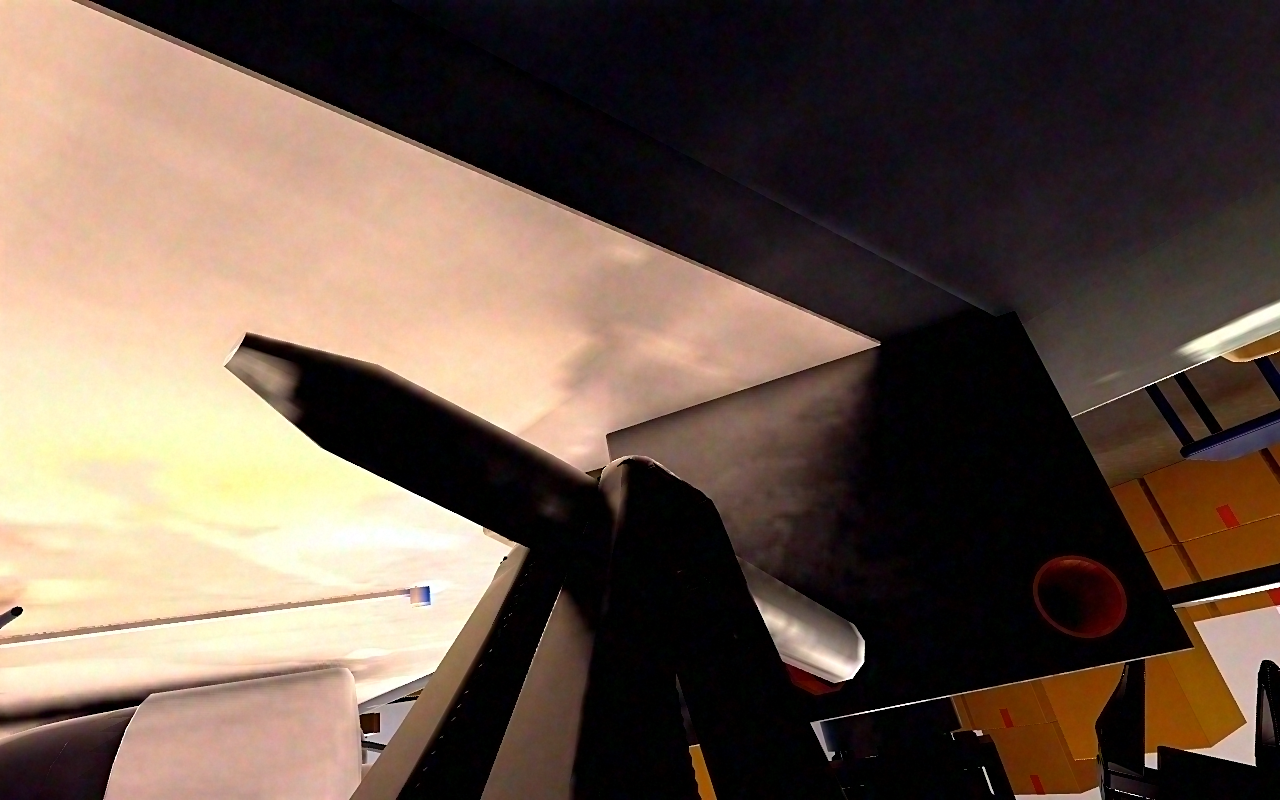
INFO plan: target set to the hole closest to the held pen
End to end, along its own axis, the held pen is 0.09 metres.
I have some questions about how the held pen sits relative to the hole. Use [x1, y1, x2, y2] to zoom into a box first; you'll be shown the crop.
[690, 510, 930, 750]
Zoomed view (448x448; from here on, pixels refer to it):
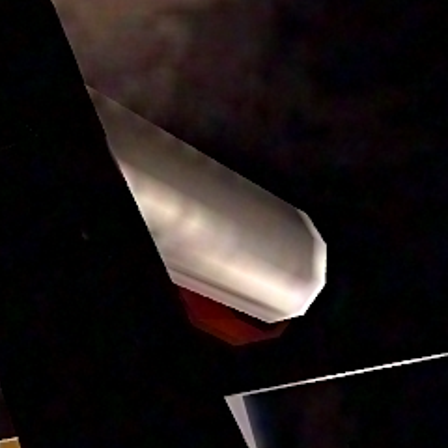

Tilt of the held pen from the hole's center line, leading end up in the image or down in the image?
down

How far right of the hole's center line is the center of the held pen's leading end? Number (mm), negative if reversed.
3.5

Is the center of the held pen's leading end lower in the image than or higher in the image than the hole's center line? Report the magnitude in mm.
0.4 mm higher
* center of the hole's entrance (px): [235, 268]
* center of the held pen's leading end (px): [272, 261]
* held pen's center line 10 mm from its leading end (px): [210, 230]
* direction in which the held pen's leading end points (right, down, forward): [0.66, 0.47, 0.59]
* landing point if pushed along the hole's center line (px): [277, 263]
